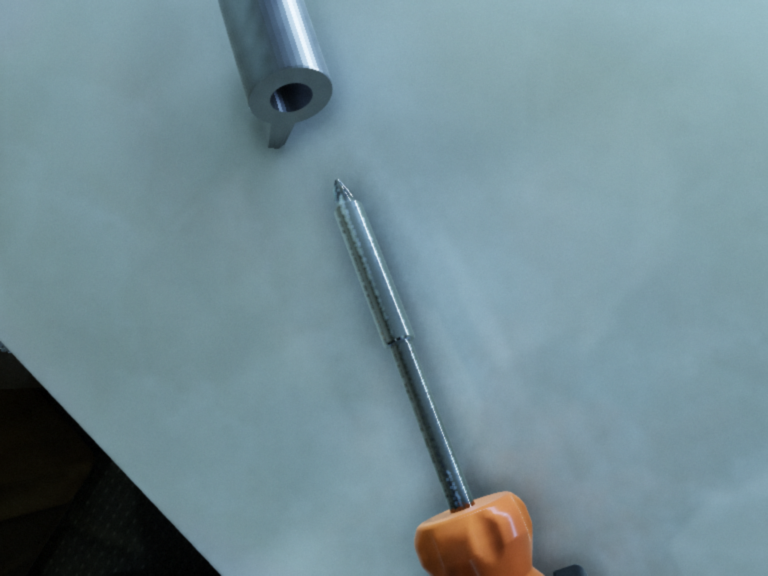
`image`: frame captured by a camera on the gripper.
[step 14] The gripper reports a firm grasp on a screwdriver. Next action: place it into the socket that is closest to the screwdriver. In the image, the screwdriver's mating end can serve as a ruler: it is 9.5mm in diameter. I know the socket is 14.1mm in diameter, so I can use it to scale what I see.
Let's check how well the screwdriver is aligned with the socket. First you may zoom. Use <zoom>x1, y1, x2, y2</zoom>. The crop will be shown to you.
<zoom>140, 20, 410, 290</zoom>
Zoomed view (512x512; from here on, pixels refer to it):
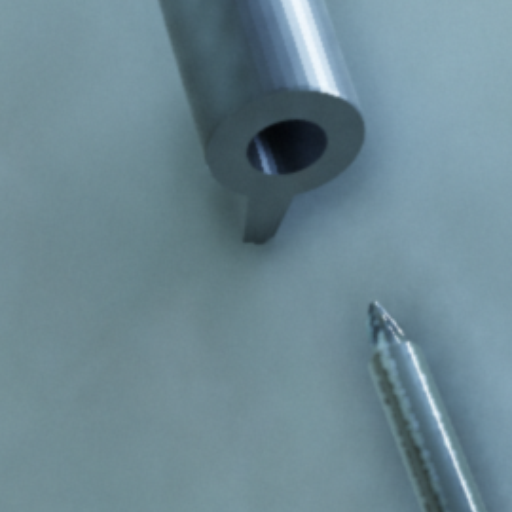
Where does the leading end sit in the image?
[373, 303]
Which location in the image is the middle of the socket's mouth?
[287, 148]
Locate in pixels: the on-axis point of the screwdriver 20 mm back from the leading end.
[411, 401]
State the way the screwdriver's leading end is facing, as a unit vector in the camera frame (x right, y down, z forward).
[-0.34, -0.87, 0.34]
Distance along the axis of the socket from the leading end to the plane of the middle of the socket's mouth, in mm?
28.7 mm
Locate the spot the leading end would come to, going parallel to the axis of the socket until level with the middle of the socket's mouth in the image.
[326, 162]
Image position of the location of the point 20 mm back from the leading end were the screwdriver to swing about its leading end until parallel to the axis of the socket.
[407, 408]
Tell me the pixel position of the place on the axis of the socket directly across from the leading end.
[334, 295]
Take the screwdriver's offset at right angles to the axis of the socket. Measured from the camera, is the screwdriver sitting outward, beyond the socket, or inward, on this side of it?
Outward
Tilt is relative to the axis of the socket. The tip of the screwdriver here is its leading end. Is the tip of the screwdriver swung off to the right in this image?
No.
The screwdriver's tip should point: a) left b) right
b
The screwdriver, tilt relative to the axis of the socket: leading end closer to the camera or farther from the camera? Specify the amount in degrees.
7° farther
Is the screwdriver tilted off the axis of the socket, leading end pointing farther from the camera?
Yes
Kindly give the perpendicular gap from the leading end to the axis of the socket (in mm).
9.0
